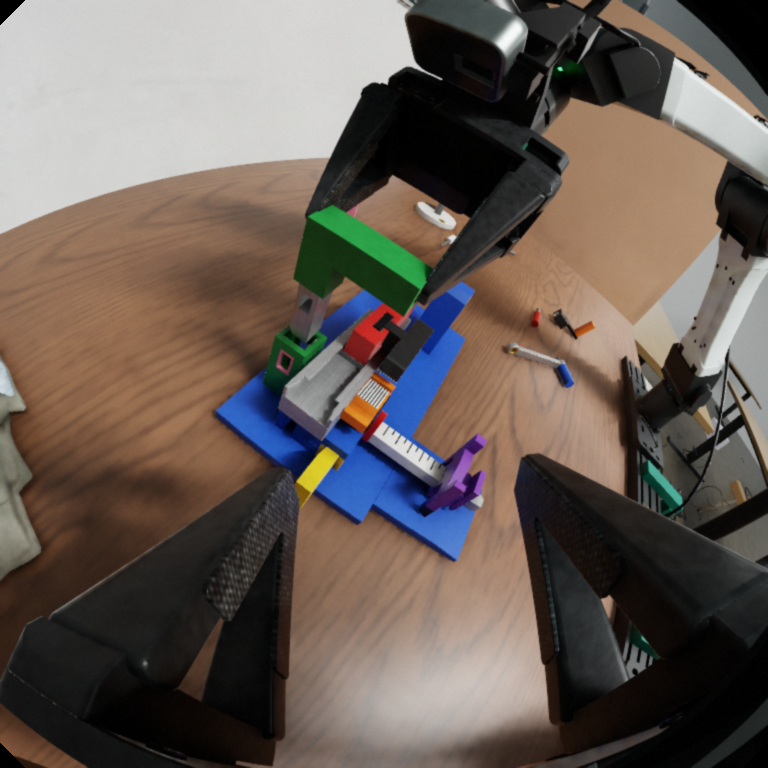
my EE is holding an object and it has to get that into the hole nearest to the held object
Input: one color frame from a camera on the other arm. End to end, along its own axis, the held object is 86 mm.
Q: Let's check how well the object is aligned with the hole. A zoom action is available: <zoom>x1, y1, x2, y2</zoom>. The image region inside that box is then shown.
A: <zoom>220, 270, 330, 380</zoom>
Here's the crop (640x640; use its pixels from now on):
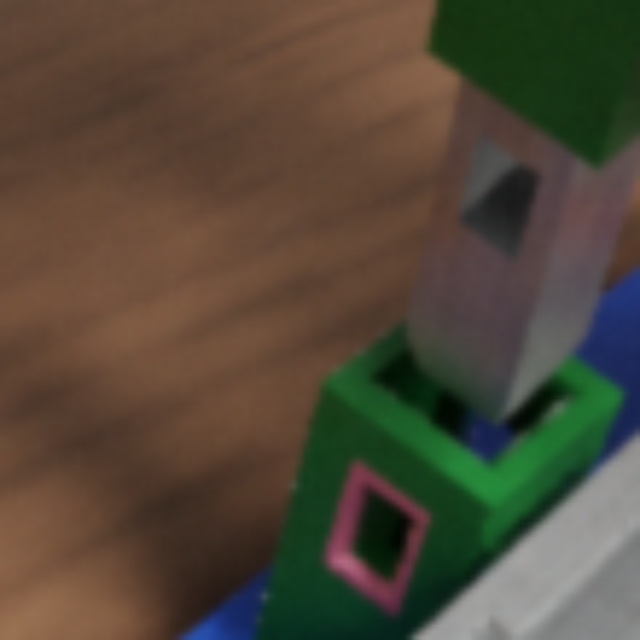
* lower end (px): (487, 369)
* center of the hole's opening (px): (477, 385)
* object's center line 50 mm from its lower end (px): (579, 32)
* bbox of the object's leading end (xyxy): [412, 309, 561, 431]
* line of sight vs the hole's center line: 47°
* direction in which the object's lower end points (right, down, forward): [-0.33, 0.49, 0.80]
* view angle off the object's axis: 39°
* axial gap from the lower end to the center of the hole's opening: 5.6 mm
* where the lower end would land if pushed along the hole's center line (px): (474, 405)
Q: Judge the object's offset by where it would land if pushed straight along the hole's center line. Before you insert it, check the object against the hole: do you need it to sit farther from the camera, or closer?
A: Farther
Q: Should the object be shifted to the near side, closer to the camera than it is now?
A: No
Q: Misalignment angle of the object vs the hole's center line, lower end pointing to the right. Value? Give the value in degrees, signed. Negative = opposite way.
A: 3
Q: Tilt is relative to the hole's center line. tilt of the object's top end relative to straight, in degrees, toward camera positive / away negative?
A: +9°
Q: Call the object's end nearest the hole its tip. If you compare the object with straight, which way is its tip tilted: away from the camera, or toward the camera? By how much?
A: Away from the camera, 9 degrees
